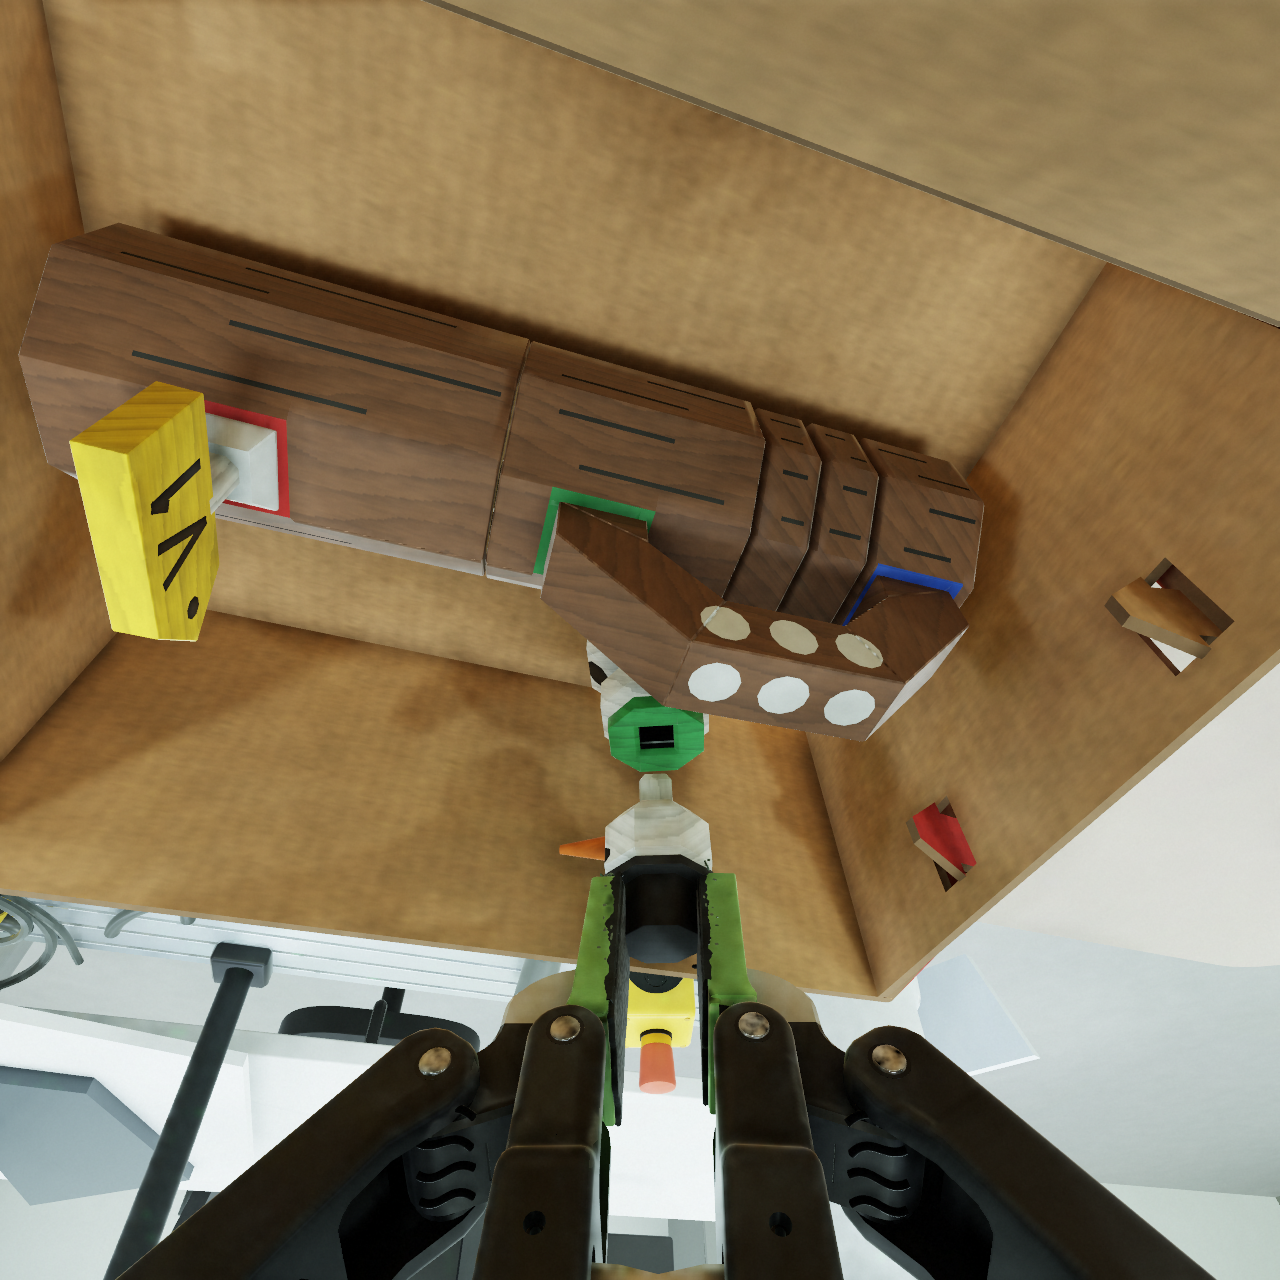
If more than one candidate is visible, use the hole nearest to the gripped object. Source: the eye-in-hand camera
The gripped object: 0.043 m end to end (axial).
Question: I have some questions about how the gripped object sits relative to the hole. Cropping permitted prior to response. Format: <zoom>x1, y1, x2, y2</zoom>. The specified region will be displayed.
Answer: <zoom>530, 690, 750, 910</zoom>
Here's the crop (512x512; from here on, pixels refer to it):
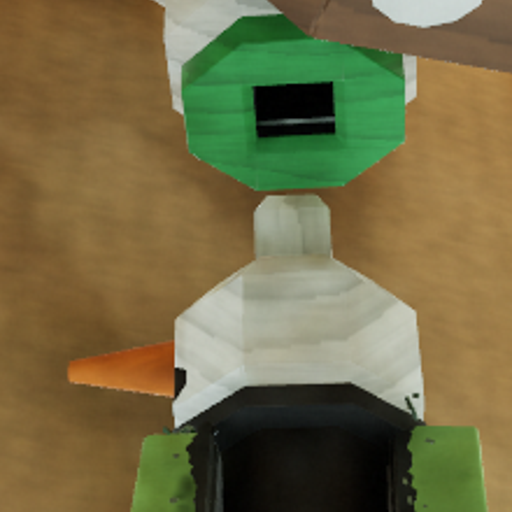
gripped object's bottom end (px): [291, 209]
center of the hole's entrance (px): [294, 118]
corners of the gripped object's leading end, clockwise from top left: [260, 190], [322, 188], [322, 227], [262, 228]
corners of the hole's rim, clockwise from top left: [246, 89], [339, 84], [341, 146], [252, 151]
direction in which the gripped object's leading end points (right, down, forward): [-0.01, -0.65, 0.76]
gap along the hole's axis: 9.8 mm
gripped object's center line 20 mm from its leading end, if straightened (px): [298, 366]
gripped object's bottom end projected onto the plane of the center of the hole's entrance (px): [289, 141]
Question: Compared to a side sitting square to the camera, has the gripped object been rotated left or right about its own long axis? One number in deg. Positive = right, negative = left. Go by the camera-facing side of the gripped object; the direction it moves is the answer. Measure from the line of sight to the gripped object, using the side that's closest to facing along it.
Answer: 0.0
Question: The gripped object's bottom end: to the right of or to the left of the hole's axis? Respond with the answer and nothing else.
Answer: left
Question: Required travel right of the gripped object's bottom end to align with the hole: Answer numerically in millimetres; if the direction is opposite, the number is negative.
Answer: 0.8
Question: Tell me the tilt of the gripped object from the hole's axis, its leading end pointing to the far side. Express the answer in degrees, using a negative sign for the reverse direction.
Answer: -1.1
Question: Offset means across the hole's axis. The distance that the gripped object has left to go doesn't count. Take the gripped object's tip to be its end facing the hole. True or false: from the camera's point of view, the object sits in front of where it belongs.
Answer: False
